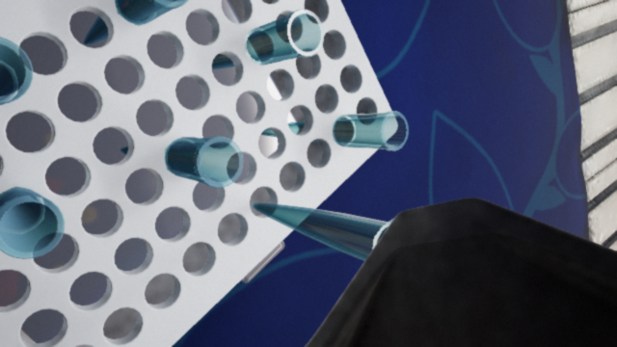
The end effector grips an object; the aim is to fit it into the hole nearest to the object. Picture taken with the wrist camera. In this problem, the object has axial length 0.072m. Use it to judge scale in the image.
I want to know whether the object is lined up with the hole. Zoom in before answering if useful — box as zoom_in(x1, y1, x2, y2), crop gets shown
zoom_in(190, 120, 340, 270)
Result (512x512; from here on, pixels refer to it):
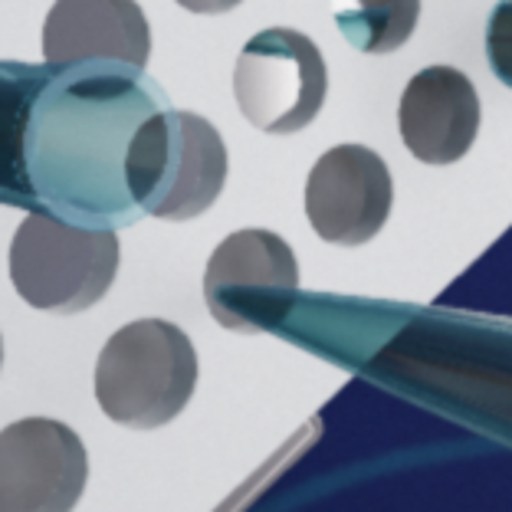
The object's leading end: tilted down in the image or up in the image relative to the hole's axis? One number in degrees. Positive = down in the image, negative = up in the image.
-2
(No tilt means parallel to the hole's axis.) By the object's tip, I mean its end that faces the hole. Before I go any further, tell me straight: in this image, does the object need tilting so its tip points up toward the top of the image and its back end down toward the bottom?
No
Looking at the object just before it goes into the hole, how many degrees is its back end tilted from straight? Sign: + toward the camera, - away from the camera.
+5°
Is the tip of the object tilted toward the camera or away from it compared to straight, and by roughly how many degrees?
Away from the camera, 5°
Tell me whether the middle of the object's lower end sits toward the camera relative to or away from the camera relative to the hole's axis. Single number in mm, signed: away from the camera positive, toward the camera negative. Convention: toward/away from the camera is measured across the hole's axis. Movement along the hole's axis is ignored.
-2.3
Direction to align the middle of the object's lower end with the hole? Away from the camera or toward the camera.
away
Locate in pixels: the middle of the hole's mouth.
(251, 281)
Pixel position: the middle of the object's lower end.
(223, 293)
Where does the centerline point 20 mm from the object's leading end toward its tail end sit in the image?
(355, 333)
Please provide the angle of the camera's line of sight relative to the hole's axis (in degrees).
31 degrees
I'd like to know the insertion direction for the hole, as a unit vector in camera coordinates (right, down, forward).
[-0.58, -0.06, 0.81]
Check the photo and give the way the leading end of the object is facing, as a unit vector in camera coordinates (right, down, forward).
[-0.50, -0.06, 0.86]
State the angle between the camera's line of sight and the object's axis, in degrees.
25 degrees
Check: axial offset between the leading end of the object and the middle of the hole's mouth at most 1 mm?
yes
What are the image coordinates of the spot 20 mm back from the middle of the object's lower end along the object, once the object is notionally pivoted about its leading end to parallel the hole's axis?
(380, 330)
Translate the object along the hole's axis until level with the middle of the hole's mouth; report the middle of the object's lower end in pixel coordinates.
(221, 293)
